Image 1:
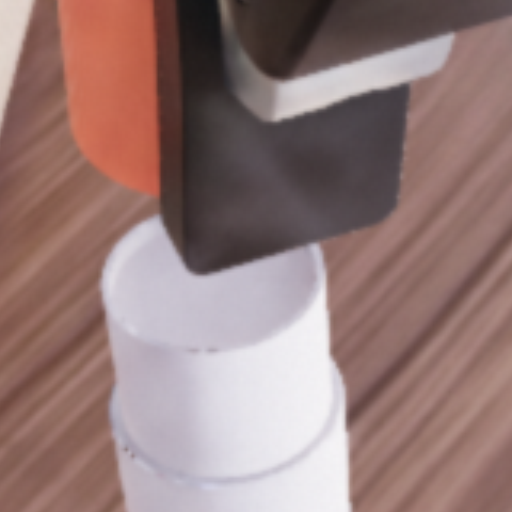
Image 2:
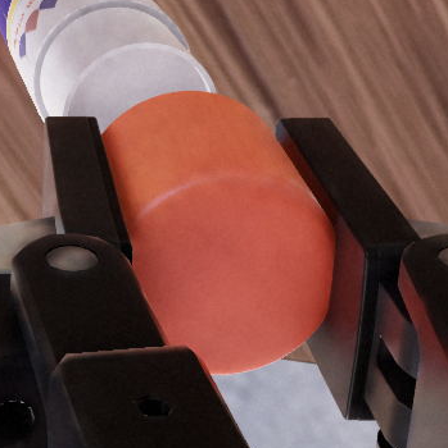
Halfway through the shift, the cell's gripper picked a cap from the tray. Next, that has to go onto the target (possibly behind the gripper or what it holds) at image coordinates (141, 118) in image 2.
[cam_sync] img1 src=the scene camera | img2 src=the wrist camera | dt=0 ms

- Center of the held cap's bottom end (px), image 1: (205, 107)
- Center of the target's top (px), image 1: (212, 274)
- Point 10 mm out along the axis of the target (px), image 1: (204, 202)
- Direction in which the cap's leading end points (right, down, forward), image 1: [0.05, 0.62, 0.78]
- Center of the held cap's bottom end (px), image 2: (183, 184)
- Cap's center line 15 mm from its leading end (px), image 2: (207, 236)
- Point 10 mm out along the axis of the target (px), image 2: (158, 143)
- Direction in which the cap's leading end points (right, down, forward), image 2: [-0.01, -0.32, 0.95]
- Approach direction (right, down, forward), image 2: [-0.09, -0.29, 0.95]
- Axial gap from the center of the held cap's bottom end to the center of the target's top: 21.1 mm
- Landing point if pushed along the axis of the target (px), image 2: (144, 127)
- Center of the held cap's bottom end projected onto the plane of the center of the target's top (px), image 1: (222, 266)
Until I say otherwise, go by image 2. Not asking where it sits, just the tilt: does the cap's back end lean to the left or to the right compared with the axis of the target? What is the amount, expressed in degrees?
4° left
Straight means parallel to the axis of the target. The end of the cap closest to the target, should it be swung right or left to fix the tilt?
It should be swung left.
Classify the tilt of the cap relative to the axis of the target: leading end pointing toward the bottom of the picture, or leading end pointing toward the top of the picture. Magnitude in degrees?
1° up
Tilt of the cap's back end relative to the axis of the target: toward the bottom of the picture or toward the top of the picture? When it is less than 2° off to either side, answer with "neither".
neither
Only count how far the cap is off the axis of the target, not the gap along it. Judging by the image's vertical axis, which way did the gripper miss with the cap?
Down
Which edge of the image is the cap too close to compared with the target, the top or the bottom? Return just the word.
bottom
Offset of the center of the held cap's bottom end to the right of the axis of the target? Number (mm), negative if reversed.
+0.6
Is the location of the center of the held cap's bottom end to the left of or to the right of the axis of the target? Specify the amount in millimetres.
0.6 mm right
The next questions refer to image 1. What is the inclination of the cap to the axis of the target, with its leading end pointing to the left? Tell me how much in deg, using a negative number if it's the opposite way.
+3
